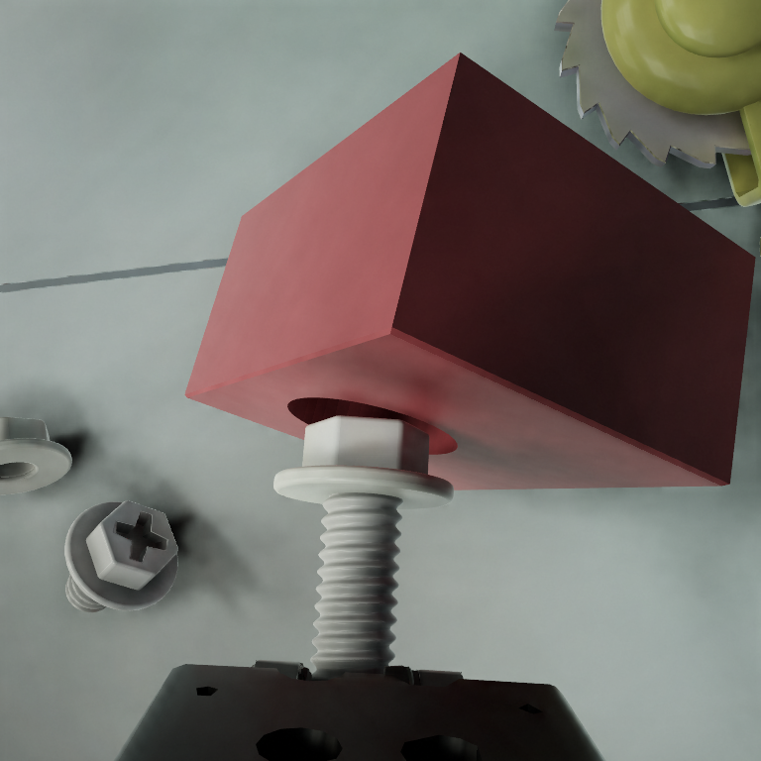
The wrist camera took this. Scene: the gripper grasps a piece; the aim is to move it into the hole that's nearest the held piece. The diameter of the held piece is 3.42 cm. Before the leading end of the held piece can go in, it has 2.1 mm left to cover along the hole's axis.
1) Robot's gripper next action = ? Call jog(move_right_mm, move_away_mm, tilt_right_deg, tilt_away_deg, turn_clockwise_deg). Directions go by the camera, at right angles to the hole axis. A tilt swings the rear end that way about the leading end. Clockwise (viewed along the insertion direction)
jog(0.8, 9.0, -10, 0, 0)
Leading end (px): (368, 427)
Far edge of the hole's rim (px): (367, 445)
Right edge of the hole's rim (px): (456, 449)
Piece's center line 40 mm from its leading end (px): (354, 643)
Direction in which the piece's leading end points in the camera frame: [0.06, -0.96, 0.27]
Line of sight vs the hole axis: 77 deg
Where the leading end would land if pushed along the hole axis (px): (370, 416)
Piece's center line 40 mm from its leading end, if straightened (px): (315, 637)
